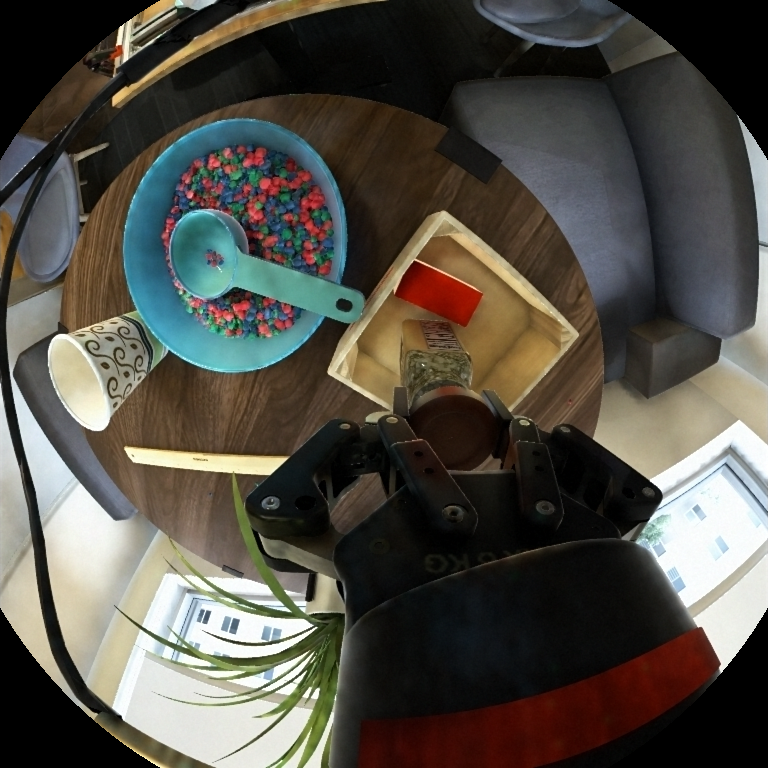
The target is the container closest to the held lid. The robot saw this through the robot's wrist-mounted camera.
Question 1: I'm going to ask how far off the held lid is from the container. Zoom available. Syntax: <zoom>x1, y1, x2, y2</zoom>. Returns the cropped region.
<zoom>340, 330, 510, 500</zoom>
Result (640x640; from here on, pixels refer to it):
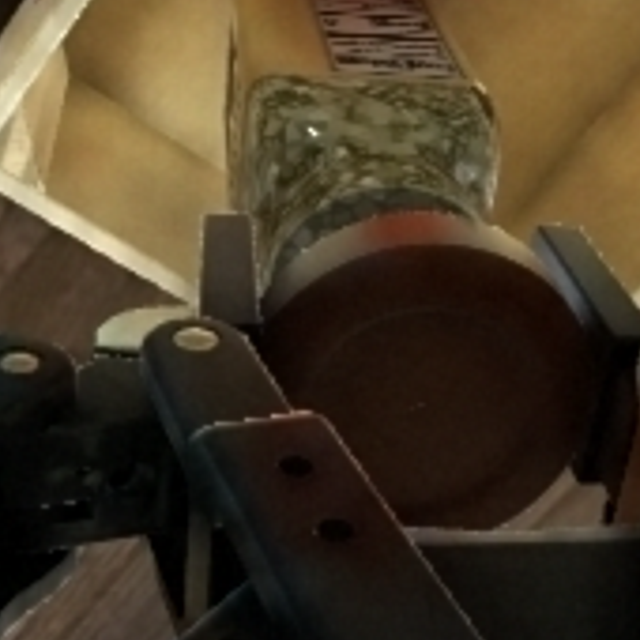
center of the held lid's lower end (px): (409, 369)
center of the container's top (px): (384, 292)
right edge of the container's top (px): (504, 258)
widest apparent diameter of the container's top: 249 px
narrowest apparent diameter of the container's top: 204 px
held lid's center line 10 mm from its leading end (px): (419, 409)
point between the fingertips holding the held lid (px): (384, 274)
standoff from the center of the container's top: 2.2 cm
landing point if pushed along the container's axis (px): (384, 281)
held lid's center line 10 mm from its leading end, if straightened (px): (422, 417)
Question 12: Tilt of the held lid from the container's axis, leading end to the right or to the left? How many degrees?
0°
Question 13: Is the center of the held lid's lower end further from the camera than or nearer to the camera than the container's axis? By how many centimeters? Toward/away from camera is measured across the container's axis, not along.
0.2 cm nearer
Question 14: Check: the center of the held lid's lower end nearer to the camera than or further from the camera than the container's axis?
nearer
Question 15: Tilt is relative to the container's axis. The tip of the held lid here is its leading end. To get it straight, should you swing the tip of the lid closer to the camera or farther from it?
closer
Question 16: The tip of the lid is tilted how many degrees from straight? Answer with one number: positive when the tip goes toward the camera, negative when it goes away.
-8°
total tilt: 8°
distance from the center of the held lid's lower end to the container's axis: 0.2 cm
